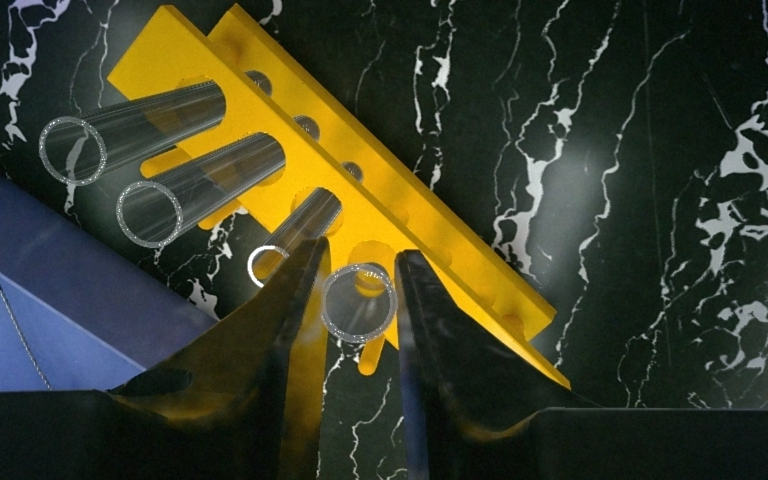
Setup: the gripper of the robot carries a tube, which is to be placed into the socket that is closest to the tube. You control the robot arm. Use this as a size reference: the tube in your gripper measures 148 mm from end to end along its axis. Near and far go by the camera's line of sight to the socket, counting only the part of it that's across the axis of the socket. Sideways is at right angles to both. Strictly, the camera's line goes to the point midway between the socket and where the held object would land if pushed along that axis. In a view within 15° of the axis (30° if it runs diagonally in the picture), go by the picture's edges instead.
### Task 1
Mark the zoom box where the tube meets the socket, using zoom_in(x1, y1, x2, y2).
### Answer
zoom_in(270, 210, 470, 410)
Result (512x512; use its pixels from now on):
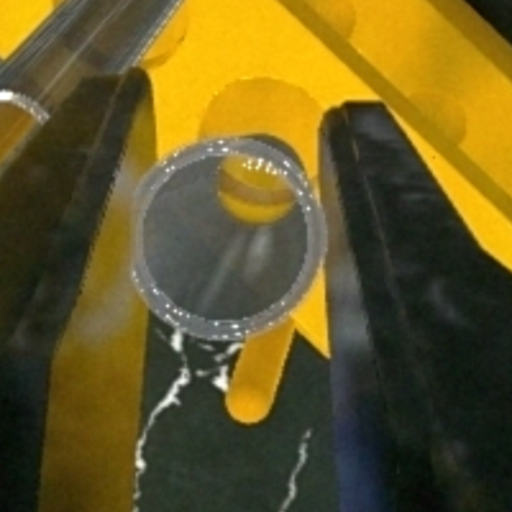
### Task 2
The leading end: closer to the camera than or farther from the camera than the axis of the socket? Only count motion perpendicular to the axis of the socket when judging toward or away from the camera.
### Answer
farther
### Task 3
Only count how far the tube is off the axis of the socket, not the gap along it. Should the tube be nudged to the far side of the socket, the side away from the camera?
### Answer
No
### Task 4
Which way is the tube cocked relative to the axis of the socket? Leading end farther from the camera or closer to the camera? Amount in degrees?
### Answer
farther, 20 degrees
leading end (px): (259, 180)
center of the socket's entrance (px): (264, 142)
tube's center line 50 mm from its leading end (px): (252, 191)
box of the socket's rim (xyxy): [197, 78, 332, 206]
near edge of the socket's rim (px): (289, 83)
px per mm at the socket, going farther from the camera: 5.7
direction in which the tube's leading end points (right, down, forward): [0.00, 0.03, 1.00]
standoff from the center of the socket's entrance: 3 mm
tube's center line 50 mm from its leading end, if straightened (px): (203, 311)
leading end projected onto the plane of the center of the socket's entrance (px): (262, 172)
